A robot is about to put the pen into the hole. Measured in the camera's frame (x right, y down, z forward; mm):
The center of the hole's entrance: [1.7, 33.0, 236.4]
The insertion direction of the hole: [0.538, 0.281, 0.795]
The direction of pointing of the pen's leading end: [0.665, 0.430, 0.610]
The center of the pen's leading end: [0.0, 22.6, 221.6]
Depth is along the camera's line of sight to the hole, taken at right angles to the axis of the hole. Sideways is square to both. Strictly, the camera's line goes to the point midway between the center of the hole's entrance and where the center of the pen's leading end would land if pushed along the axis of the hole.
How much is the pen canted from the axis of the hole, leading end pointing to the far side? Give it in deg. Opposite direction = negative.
-14
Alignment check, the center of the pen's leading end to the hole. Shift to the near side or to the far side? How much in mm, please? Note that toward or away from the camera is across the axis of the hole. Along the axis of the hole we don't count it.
5.6 mm to the far side
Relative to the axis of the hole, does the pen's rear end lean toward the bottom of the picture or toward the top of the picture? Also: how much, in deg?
7° up
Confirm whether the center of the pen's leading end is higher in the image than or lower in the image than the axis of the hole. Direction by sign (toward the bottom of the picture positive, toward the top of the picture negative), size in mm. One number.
-7.5
